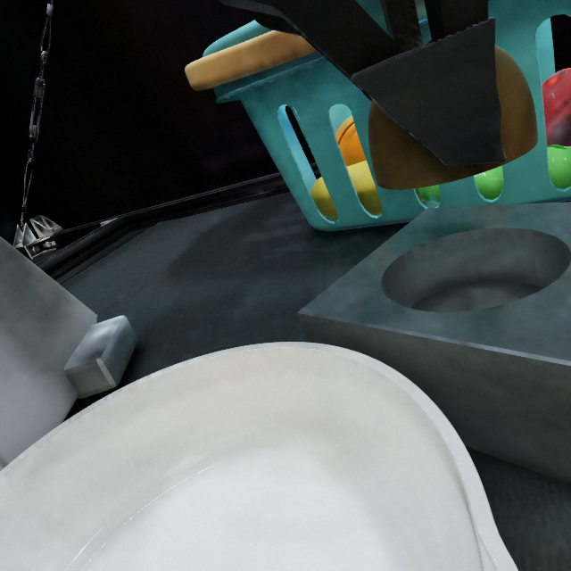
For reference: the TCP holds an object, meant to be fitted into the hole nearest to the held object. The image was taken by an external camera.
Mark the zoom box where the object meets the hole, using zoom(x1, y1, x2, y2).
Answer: zoom(231, 40, 571, 380)
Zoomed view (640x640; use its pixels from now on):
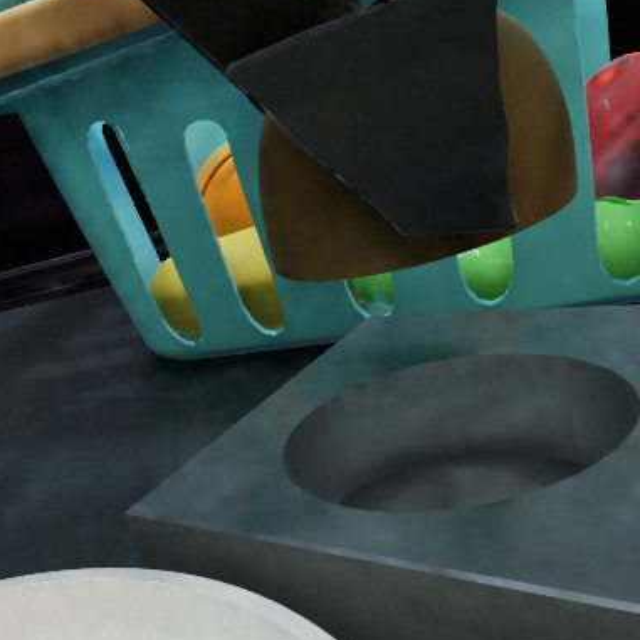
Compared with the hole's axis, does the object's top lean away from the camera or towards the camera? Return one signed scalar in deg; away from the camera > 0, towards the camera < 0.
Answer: 0.6
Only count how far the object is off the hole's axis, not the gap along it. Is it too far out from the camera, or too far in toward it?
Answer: Too far out from the camera, 17 mm.
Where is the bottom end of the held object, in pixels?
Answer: (417, 232)
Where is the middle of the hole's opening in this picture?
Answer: (446, 423)
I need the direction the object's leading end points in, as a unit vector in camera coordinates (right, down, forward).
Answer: [0.32, 0.87, 0.38]
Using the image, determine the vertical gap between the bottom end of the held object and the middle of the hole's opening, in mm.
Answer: 27
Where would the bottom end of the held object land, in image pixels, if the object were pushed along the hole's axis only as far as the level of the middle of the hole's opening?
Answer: (442, 380)
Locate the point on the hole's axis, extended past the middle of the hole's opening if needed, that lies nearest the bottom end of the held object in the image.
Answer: (418, 261)
